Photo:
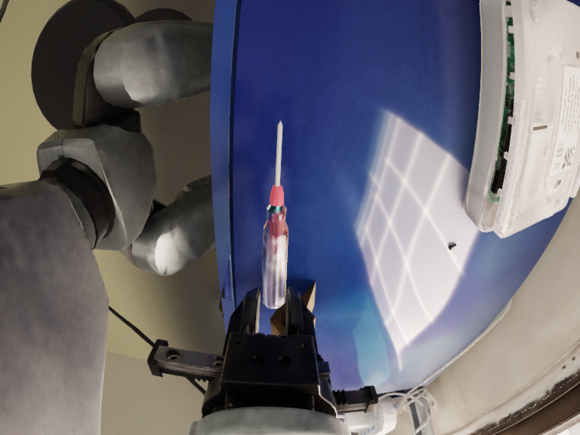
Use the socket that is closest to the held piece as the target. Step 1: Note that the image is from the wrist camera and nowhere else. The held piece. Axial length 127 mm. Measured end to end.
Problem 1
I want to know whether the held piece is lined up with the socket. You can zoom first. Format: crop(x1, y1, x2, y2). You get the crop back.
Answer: crop(220, 230, 370, 380)
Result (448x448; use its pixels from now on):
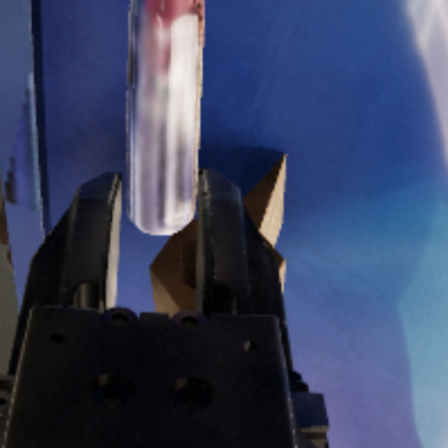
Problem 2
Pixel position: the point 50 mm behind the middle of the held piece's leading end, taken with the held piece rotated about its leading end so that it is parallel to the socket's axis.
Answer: (143, 71)
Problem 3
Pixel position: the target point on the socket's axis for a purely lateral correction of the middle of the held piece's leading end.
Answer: (215, 205)
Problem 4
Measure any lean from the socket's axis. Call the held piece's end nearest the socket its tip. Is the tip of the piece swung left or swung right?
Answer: It's swung left.
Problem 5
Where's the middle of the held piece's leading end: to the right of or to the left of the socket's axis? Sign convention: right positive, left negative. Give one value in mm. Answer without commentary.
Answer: -13.9
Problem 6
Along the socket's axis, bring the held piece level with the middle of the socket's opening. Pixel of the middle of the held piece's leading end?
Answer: (166, 277)
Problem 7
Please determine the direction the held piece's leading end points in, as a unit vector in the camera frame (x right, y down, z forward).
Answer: [-0.05, 0.92, 0.39]
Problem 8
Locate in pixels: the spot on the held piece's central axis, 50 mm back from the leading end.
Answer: (165, 43)
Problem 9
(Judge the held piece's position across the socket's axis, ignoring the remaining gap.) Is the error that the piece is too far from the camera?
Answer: No
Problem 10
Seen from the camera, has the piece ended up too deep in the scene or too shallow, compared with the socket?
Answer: Too shallow
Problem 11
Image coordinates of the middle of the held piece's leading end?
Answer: (160, 220)
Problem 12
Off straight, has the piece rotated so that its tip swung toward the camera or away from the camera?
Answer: Toward the camera
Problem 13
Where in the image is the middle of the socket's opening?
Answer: (217, 263)
